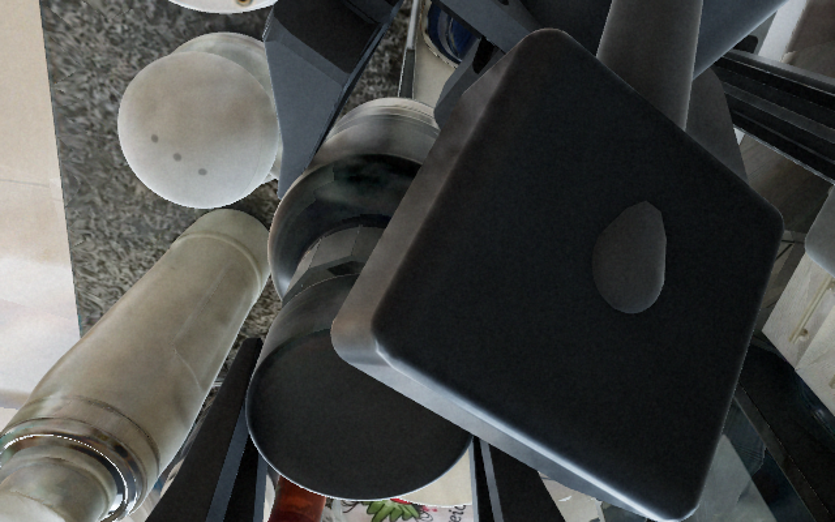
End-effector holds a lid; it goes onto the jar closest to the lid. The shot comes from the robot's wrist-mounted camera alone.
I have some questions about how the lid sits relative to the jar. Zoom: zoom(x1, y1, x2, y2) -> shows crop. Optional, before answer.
zoom(170, 130, 530, 490)
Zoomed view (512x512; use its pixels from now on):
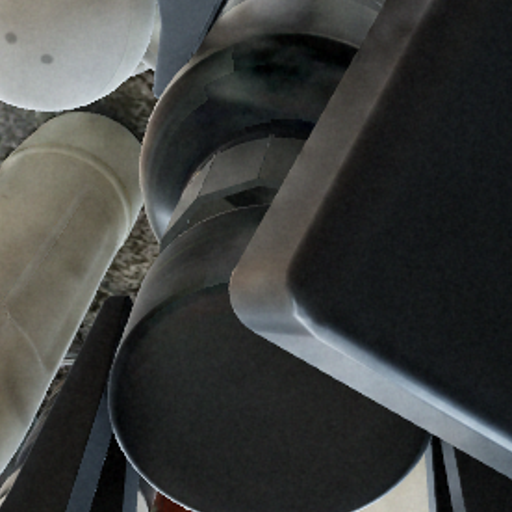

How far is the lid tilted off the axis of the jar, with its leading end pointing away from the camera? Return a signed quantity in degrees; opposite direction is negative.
1

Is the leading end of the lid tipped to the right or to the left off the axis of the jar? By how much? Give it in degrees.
Left, 3°

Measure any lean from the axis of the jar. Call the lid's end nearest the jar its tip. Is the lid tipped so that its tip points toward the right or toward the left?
Its tip points toward the left.

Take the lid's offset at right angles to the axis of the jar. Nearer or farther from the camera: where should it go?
nearer

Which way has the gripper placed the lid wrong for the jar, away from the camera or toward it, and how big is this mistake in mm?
Away from the camera, 1.5 mm.
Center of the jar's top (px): (275, 286)
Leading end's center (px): (282, 327)
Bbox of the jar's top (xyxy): [155, 181, 394, 378]
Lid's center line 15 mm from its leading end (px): (277, 391)
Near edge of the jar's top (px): (293, 182)
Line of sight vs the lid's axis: 37°
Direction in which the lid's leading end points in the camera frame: [-0.03, -0.46, 0.89]

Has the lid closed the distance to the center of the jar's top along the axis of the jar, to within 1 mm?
No
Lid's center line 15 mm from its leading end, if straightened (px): (271, 392)
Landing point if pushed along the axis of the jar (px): (287, 296)
